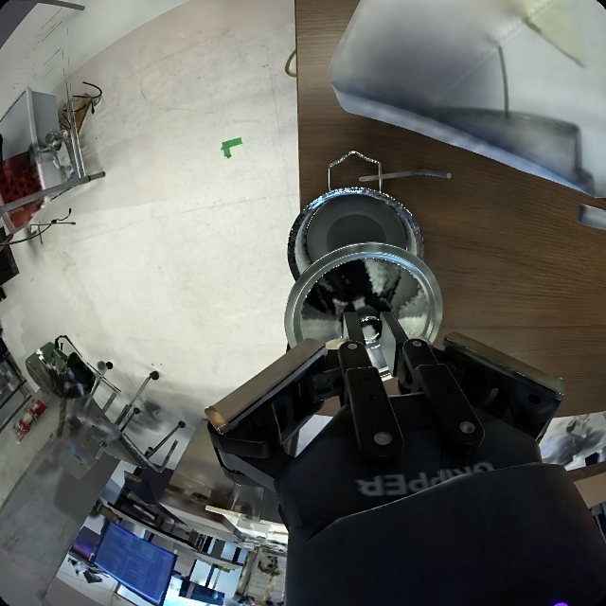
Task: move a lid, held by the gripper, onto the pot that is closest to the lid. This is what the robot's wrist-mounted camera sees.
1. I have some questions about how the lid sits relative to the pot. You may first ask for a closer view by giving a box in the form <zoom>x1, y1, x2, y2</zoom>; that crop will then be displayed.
<zoom>190, 70, 510, 390</zoom>
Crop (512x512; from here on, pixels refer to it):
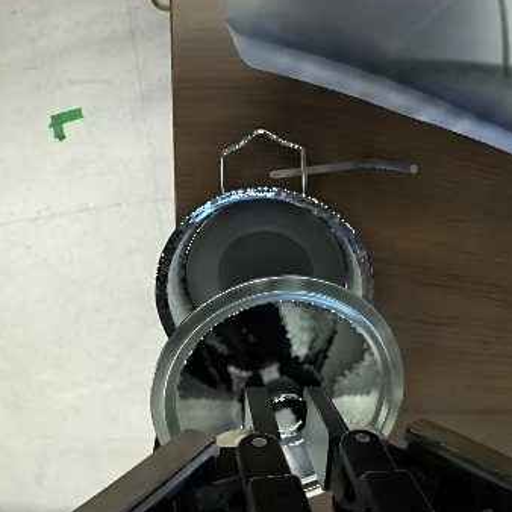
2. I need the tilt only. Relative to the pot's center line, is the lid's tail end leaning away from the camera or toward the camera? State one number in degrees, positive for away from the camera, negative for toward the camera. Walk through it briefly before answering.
Leading end at (280, 401)
10 mm back along its center line: (285, 414)
If it were straight, that would be at (280, 416)
The difference has a component of 1.7 px toward the camera
At about 2.25 px/mm, that's 1.7 / 2.25 = 0.8 mm
Its tail end leans asin(0.8 / 10) = 5° that way, so its leading end points away from the camera
Final answer: -5
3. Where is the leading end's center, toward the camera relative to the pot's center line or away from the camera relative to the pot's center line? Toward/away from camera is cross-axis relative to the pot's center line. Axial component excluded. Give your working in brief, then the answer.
Leading end at (280, 401), pot at (264, 299)
Gap along the axis ≈ 45.3 mm
Pushed straight on, it lands at (280, 346)
Its miss has a component of 47.0 px away from the camera
Scale that way ≈ 2.01 px/mm
Offset = 47.0 / 2.01 = 23.4 mm
Final answer: Away
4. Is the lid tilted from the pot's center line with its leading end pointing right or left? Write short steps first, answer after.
Leading end at (280, 401)
10 mm back along its center line: (285, 414)
If it were straight, that would be at (280, 416)
The difference has a component of 4.6 px right
At about 2.74 px/mm, that's 4.6 / 2.74 = 1.7 mm
Its tail end leans asin(1.7 / 10) = 10° that way, so its leading end points left
Final answer: Left
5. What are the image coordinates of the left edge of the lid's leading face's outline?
(169, 406)
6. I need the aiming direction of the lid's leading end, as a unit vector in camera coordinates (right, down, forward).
[0.02, -0.44, 0.90]
